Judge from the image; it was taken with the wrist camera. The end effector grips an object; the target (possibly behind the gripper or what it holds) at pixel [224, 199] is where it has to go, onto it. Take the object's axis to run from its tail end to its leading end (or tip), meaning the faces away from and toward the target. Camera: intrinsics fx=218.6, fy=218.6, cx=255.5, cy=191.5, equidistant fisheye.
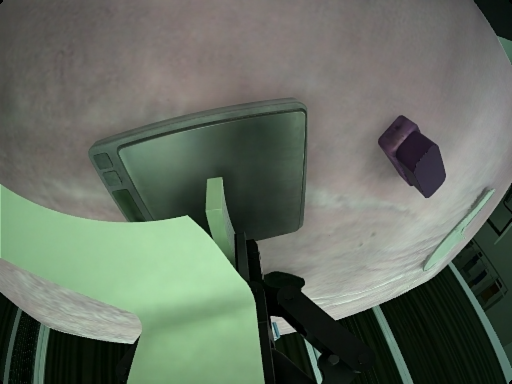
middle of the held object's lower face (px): x=225, y=222
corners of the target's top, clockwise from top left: x=113, y=147, x=308, y=108, x=300, y=232, x=174, y=258
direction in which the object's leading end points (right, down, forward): [-0.11, -0.75, 0.66]
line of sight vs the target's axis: 42 degrees
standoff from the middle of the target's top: 10.1 mm
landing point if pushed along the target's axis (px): x=224, y=210
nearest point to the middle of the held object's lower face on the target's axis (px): x=226, y=211
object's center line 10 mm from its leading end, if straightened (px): x=227, y=235
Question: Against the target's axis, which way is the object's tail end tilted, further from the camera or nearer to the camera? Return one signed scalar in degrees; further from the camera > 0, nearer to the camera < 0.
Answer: +9
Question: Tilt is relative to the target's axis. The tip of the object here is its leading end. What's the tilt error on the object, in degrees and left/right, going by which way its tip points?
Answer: 5° right
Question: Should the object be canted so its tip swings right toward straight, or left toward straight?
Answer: Left
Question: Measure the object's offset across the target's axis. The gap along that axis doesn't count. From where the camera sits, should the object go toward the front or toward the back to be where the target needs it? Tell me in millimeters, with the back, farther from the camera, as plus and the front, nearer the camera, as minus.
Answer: -9.2 mm
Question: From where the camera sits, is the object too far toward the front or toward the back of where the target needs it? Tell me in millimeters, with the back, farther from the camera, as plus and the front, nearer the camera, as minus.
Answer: +9.2 mm
